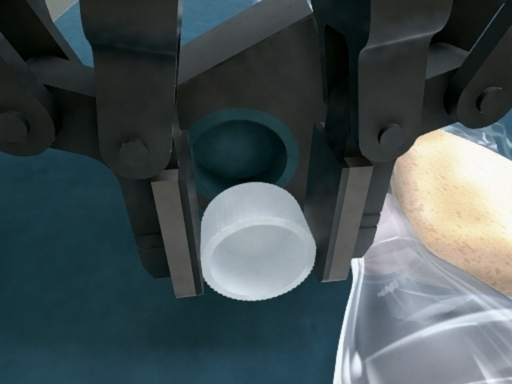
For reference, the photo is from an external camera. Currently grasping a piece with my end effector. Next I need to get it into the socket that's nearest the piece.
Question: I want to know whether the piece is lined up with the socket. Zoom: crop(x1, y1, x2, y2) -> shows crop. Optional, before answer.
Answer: crop(140, 100, 360, 320)
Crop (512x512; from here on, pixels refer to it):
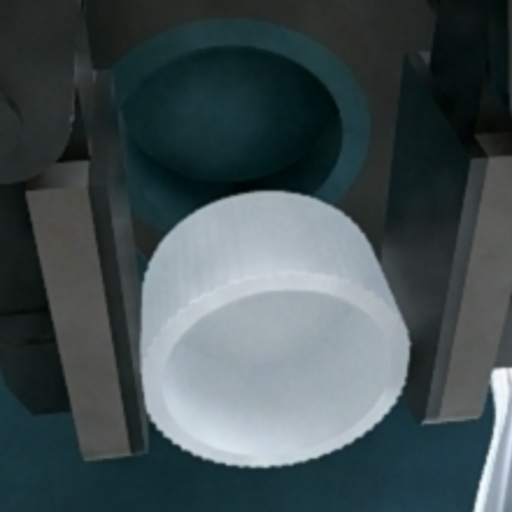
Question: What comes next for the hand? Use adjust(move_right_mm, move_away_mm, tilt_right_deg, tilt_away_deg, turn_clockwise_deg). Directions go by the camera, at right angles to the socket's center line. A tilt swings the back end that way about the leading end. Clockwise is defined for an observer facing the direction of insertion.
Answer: adjust(-2.9, -4.6, -4, 9, 0)
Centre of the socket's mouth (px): x=230, y=143
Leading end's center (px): x=260, y=282
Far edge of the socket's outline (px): x=236, y=224
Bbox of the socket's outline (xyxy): [114, 45, 342, 224]
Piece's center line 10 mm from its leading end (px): x=269, y=334
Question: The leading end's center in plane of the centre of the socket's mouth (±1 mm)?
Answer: No
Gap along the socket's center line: 23.7 mm
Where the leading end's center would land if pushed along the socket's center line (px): x=251, y=166
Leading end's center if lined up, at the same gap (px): x=235, y=259
